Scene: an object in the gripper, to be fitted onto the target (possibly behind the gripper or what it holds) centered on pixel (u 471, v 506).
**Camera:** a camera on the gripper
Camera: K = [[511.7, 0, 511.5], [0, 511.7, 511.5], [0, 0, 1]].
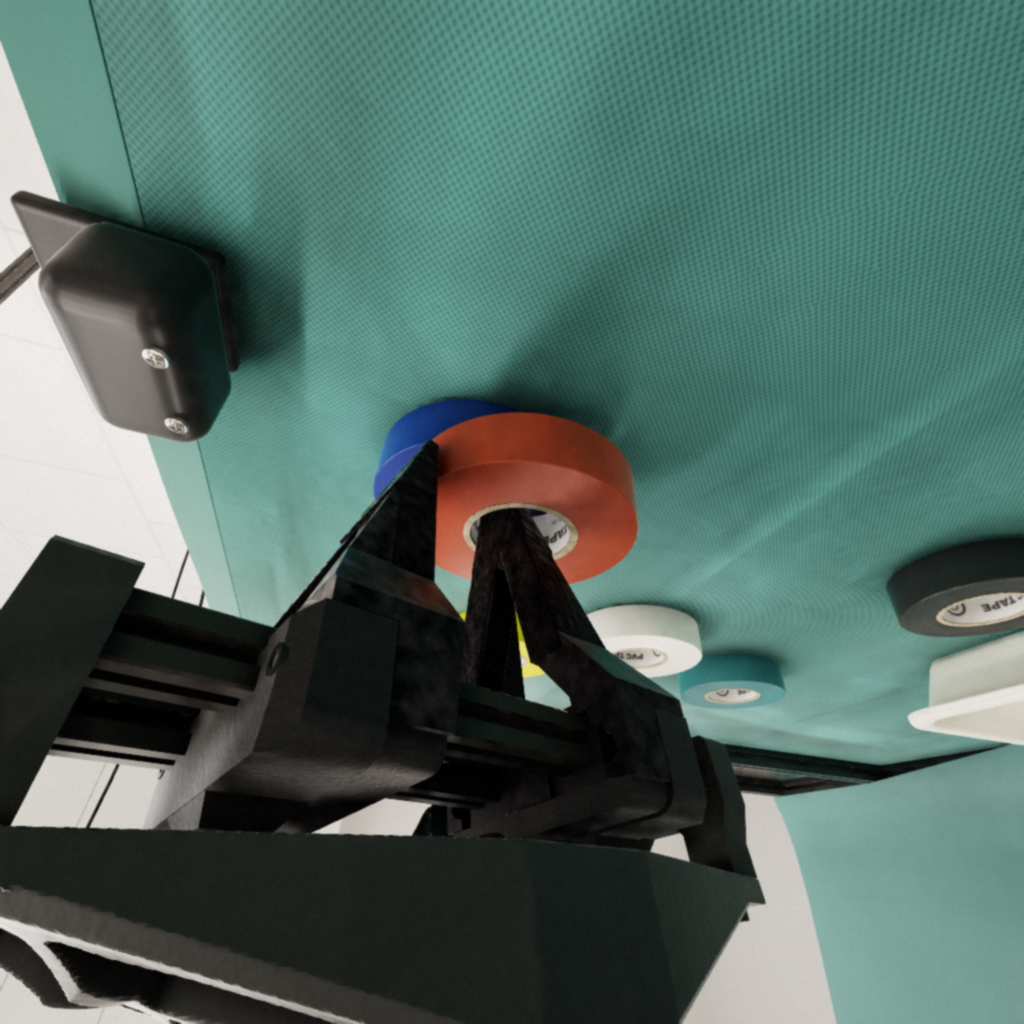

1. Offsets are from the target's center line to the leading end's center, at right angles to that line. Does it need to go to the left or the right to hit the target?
left
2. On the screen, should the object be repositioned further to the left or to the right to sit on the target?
It should be repositioned further to the left.
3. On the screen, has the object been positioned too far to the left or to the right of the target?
It has been positioned too far to the right.
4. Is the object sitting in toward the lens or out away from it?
in
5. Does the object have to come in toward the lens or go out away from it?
out
